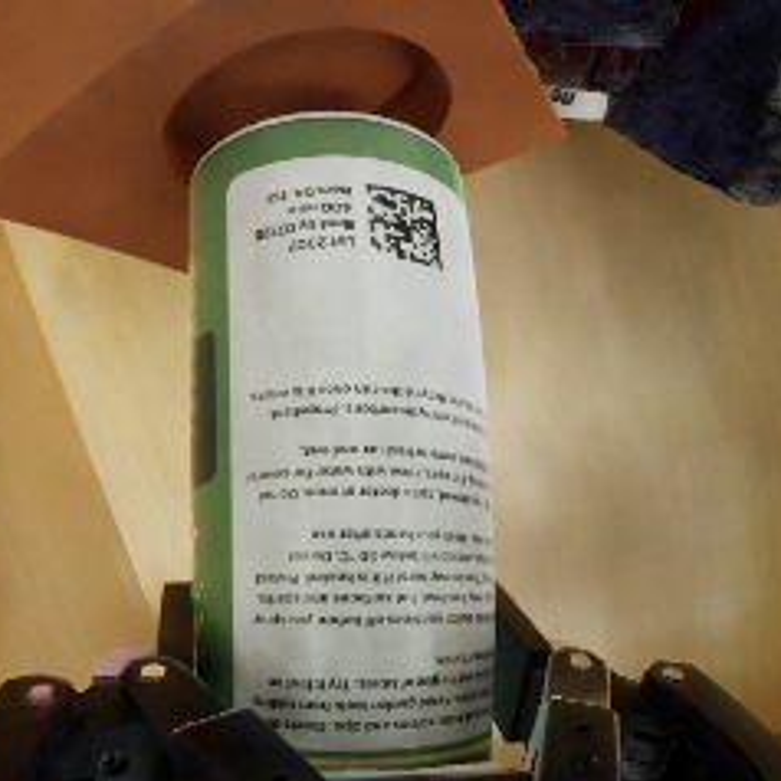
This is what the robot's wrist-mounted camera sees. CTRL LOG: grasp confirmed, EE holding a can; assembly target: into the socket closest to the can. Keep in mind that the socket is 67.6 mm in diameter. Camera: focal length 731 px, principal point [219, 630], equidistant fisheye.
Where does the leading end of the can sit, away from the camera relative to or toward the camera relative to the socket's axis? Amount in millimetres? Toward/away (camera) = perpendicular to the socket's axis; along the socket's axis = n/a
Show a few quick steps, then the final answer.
Leading end at [325, 184], socket at [309, 126]
Gap along the axis ≈ 8.3 mm
Pushed straight in, it lands at [316, 158]
Its miss has a component of 32.3 px away from the camera
Scale that way ≈ 2.26 px/mm
Offset = 32.3 / 2.26 = 14.3 mm
Answer: 14.3 mm away
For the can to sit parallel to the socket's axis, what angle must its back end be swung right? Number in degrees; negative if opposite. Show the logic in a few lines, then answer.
Leading end at [325, 184]
50 mm back along its center line: [336, 374]
If it were straight, that would be at [381, 370]
The difference has a component of 43.3 px left
At about 4.47 px/mm, that's 43.3 / 4.47 = 9.7 mm
Its back end leans asin(9.7 / 50) = 11° that way, so its leading end points right
Answer: +11
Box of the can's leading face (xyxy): [191, 106, 458, 243]
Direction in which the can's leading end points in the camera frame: [-0.01, -1.00, -0.04]
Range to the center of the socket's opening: 17.9 cm
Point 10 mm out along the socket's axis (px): [321, 160]
